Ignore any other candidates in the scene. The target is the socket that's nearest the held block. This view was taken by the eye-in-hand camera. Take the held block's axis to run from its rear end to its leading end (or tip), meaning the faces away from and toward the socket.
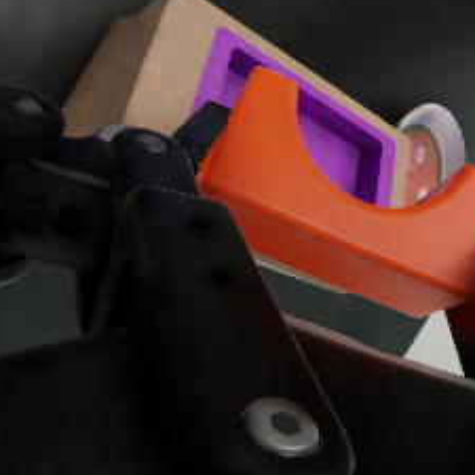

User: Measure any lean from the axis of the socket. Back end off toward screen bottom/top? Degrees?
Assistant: Toward screen top, 14°

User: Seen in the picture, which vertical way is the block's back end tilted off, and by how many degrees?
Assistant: Up, 14°

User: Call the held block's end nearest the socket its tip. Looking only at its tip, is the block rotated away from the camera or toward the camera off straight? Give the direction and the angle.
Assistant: Away from the camera, 24°

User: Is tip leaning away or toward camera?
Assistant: away

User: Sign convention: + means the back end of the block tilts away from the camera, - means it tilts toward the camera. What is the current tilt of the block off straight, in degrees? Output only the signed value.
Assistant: -24

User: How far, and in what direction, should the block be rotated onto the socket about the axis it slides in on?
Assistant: 10 degrees counterclockwise

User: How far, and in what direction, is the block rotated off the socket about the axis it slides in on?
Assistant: 10 degrees clockwise

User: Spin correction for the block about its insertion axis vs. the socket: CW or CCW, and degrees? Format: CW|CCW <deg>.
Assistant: CCW 10

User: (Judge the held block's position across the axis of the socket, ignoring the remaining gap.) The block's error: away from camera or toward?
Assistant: Toward the camera.

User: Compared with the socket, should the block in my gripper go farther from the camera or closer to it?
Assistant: It should go farther from the camera.

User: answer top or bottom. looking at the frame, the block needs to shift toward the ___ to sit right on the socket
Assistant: top

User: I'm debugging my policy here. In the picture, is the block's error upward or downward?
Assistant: Downward
